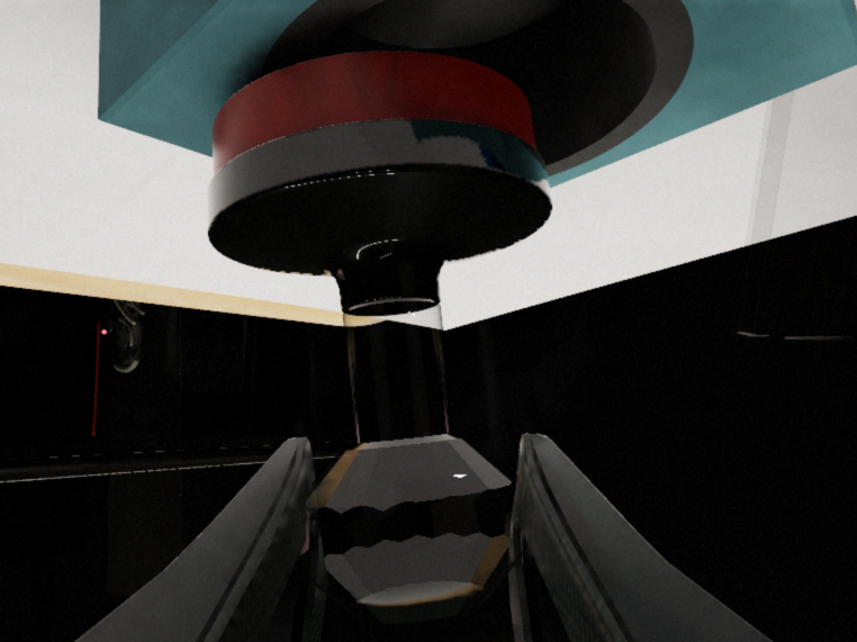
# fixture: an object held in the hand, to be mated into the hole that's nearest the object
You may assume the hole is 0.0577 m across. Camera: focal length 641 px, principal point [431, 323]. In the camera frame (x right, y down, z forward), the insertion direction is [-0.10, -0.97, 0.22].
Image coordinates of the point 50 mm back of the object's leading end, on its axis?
[406, 456]

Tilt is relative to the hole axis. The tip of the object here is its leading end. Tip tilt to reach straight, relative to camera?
4° away from the camera.

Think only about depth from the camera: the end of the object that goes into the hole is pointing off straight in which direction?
Toward the camera

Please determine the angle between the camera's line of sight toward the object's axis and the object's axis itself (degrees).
65°

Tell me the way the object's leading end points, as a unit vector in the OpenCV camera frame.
[-0.11, -0.98, 0.15]

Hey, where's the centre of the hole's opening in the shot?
[472, 107]

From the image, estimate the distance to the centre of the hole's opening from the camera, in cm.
11.1 cm

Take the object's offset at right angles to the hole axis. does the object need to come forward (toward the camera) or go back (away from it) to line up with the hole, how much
back, 1.7 mm

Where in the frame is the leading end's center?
[375, 139]

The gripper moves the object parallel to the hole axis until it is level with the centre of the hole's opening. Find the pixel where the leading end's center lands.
[372, 112]

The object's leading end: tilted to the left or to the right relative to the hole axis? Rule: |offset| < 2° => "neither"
neither

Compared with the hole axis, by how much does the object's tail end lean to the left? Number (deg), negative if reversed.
0

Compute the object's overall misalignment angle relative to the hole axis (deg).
4°
